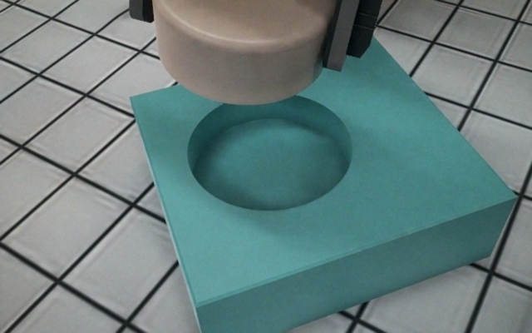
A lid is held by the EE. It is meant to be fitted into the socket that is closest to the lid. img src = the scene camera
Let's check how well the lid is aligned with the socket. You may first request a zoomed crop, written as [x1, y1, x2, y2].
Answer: [70, 0, 390, 320]
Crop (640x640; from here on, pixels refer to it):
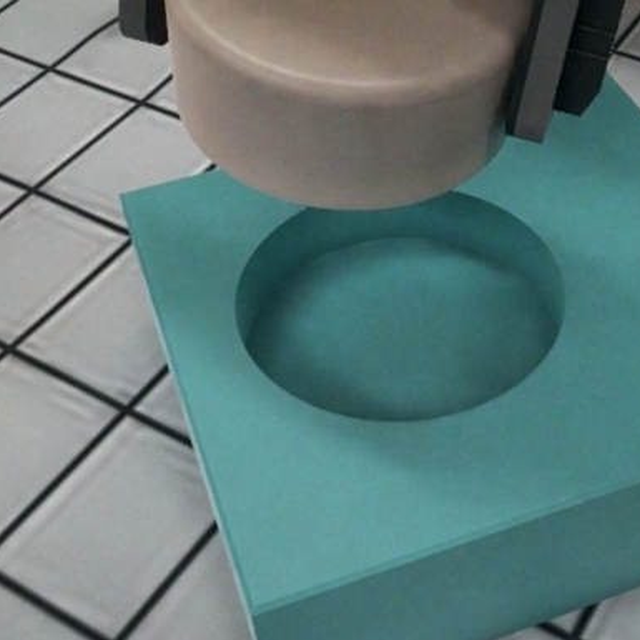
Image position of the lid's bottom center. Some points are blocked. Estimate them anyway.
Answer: (347, 87)
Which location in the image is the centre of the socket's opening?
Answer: (399, 291)
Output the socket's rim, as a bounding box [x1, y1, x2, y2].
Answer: [234, 186, 565, 421]
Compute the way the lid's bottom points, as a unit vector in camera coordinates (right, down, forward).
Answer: [-0.08, 0.60, 0.79]
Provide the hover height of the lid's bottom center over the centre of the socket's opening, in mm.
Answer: 39 mm
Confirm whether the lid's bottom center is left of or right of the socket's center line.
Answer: Left
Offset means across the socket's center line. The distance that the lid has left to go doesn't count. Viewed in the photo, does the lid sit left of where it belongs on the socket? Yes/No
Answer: Yes
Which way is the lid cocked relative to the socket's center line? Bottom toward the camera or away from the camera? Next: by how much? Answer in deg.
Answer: Away, 6°
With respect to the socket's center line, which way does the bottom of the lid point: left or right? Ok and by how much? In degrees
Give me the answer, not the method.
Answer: Left, 6°
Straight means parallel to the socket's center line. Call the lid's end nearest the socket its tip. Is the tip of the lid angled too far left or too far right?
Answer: Too far left
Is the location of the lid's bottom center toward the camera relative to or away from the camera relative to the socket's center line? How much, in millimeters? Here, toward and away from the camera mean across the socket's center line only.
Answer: Away, 16 mm
